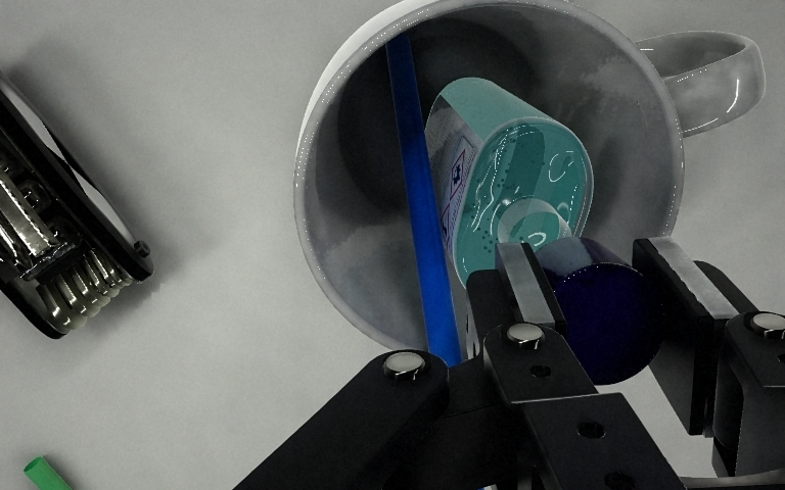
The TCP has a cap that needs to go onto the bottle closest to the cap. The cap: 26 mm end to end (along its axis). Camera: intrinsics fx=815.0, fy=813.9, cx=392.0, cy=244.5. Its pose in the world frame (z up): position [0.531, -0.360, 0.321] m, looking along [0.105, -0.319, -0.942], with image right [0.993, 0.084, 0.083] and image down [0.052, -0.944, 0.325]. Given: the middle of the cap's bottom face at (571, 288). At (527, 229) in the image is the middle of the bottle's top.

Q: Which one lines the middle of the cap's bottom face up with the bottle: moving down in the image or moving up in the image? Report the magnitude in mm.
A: Up, 4.5 mm
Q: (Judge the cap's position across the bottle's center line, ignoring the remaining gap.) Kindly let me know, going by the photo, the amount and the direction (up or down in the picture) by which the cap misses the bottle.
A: Down, 4.5 mm
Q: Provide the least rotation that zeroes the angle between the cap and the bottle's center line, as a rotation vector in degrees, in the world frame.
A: [7, 5, 0]
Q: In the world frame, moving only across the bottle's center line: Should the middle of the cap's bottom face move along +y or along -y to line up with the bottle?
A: +y
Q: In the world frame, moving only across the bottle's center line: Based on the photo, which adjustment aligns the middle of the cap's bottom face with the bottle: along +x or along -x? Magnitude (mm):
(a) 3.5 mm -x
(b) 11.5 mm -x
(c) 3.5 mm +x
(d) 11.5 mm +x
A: a
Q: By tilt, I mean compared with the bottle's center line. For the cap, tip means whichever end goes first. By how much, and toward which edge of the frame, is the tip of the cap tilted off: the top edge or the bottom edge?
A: 7.1° toward the bottom edge
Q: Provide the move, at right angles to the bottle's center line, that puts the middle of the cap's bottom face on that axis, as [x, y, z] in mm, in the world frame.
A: [-3.5, 4.2, 0.0]
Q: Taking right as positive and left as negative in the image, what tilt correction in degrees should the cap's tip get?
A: -4.6°
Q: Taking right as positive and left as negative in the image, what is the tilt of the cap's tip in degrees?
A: 4.6°
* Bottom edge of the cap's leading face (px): (568, 339)
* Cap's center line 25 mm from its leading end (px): (601, 324)
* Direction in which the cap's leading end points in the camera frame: [0.00, -0.21, 0.98]
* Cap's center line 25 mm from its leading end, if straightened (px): (611, 340)
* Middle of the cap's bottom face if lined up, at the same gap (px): (557, 268)
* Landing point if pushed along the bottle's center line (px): (539, 247)
